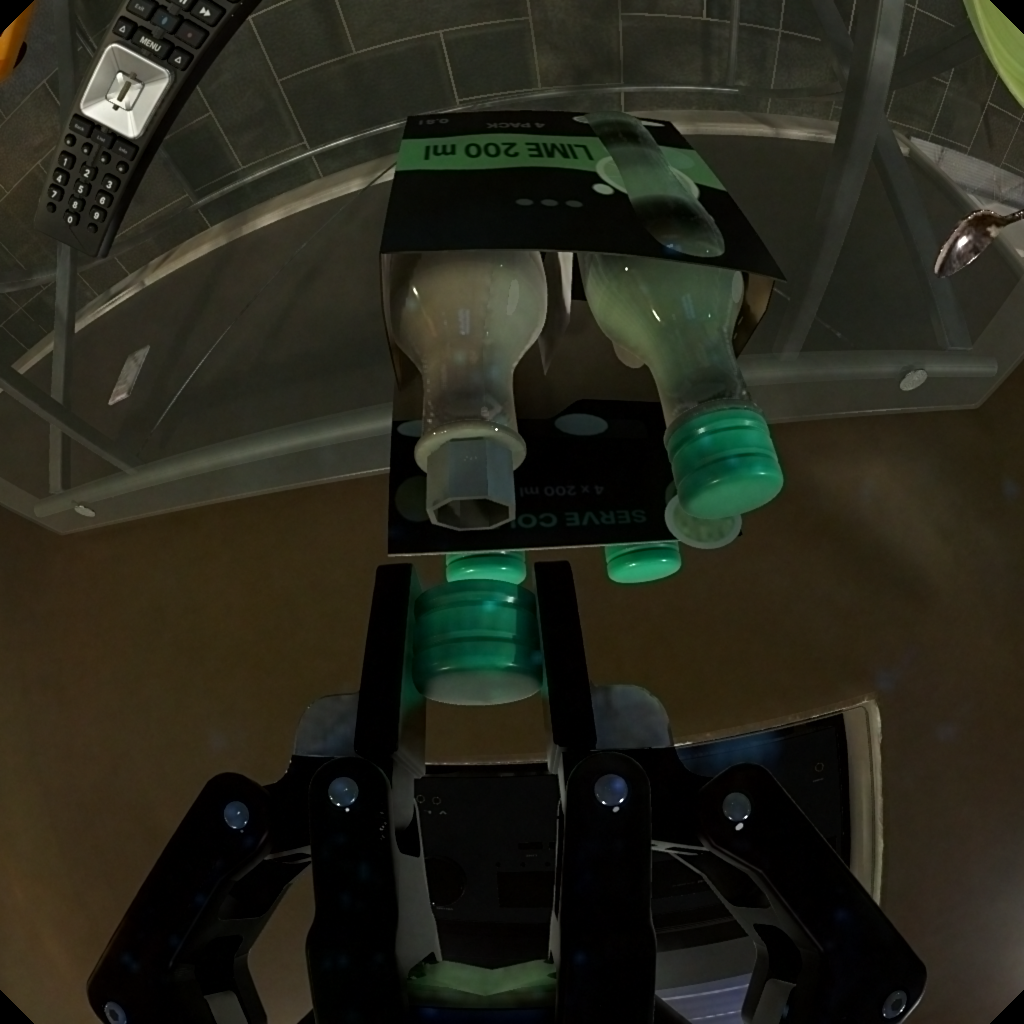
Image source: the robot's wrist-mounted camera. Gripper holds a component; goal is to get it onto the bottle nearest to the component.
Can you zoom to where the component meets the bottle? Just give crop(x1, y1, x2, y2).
crop(270, 460, 600, 790)
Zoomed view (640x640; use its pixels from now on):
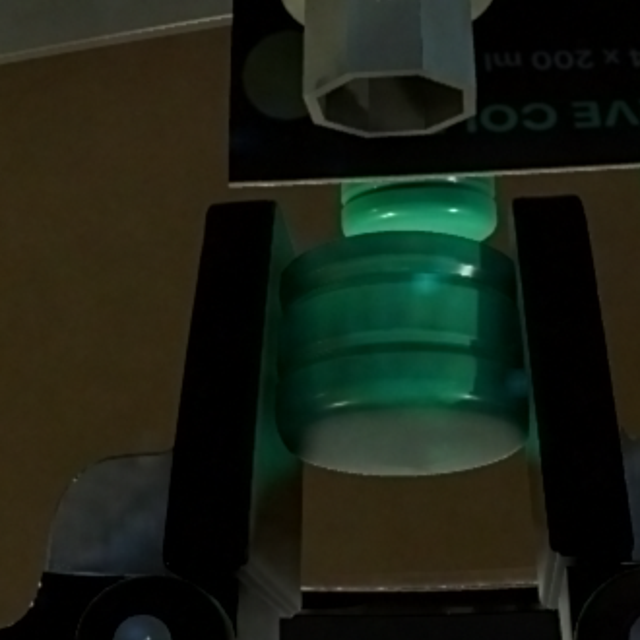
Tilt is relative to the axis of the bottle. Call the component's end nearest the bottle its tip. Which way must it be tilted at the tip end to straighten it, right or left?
left
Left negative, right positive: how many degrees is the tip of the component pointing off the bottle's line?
2°
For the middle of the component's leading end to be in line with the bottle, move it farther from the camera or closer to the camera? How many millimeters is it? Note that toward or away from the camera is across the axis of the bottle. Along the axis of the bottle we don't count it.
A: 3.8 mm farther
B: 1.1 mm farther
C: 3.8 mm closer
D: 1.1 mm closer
A
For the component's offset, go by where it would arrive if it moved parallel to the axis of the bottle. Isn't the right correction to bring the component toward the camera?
No
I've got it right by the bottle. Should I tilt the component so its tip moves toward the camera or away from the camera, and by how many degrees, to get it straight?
Tip toward the camera, 15°
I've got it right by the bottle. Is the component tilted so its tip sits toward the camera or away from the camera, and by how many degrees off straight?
Tip away from the camera, 15°
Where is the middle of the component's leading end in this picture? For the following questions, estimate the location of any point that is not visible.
(401, 289)
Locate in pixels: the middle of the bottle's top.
(391, 106)
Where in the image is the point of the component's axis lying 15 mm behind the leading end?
(403, 426)
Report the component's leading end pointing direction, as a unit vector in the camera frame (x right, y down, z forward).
[-0.04, -0.79, 0.62]
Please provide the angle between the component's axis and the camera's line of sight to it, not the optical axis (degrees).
63°
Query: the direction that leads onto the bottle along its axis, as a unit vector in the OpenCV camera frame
[-0.06, -0.92, 0.39]
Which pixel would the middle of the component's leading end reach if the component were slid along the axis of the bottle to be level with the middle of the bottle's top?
(393, 92)
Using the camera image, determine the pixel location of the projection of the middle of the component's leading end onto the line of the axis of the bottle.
(399, 296)
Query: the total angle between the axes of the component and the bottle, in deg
15°
